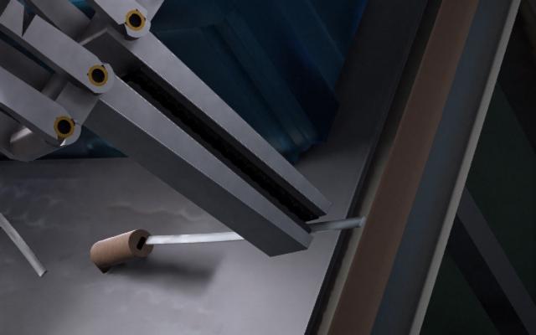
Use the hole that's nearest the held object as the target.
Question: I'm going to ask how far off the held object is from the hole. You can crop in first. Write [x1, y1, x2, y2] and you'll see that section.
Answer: [90, 180, 190, 280]
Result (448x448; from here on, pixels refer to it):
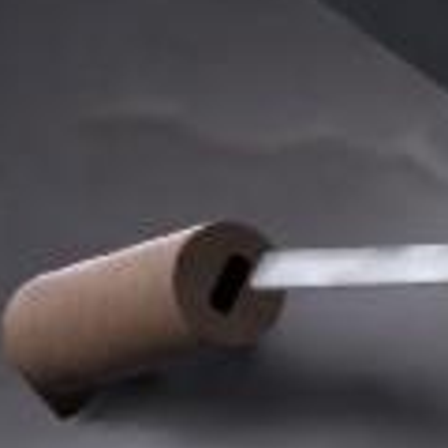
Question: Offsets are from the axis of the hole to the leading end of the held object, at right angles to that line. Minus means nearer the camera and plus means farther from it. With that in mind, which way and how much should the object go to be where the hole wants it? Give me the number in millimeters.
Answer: -1.8 mm
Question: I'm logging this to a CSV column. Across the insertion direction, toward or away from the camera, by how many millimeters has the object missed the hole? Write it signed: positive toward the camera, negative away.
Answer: -1.8
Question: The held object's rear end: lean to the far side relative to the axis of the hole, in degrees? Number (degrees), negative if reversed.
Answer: +5
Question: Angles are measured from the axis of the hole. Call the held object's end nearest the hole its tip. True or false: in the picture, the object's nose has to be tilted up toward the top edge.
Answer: False
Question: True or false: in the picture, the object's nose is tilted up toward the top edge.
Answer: True
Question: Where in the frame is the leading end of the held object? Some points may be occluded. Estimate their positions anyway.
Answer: (262, 271)
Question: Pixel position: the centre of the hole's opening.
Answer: (229, 283)
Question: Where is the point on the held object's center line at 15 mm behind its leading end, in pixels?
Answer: (359, 262)
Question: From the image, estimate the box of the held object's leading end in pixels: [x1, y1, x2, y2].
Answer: [249, 251, 275, 291]
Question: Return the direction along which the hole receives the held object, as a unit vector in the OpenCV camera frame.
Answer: [-0.49, 0.17, 0.85]
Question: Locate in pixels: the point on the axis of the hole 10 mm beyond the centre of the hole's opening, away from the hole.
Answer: (282, 268)
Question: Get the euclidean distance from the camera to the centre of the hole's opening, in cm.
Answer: 51.2 cm
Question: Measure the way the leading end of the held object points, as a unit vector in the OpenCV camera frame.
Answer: [-0.58, 0.09, 0.81]
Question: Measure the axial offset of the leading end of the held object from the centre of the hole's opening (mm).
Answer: 2.6
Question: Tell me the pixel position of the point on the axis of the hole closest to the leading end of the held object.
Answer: (243, 279)
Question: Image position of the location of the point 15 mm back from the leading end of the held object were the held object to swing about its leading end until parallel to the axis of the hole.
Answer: (342, 248)
